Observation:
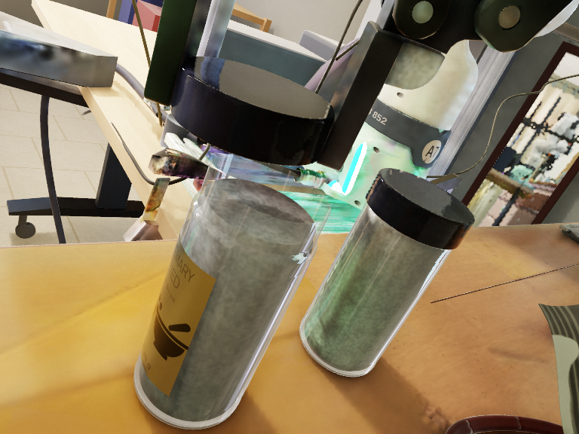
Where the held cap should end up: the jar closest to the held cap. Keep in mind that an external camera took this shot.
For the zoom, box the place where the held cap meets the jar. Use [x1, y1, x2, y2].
[70, 60, 350, 340]
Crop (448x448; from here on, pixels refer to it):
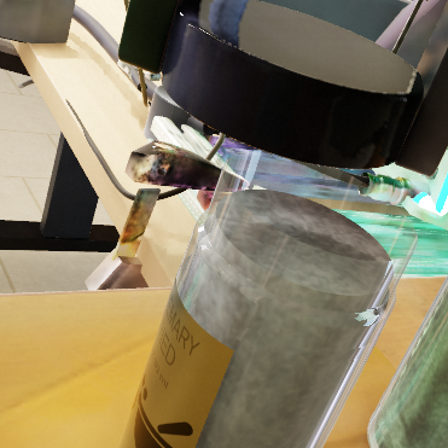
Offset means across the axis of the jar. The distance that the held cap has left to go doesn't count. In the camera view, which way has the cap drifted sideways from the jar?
To the left
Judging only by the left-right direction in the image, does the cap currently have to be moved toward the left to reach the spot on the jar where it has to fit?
No
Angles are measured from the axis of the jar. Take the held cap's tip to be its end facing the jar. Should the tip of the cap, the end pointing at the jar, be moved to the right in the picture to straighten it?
No
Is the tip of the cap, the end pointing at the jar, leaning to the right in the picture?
Yes
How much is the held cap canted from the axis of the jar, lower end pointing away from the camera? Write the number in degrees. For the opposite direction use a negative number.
+2
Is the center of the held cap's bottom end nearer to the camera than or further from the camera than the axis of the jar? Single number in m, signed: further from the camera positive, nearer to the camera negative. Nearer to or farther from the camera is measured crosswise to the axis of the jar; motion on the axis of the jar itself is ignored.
+0.0007
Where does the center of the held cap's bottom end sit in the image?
[286, 110]
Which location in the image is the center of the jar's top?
[307, 238]
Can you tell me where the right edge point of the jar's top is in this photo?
[394, 273]
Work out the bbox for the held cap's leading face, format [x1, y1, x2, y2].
[160, 59, 402, 170]
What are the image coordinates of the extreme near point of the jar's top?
[294, 283]
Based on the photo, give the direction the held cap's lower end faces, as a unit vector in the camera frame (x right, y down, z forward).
[-0.32, 0.83, 0.46]
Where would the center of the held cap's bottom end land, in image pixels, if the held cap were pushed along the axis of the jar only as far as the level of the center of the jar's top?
[247, 212]
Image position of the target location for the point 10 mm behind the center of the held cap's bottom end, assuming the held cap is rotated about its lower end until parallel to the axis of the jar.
[305, 58]
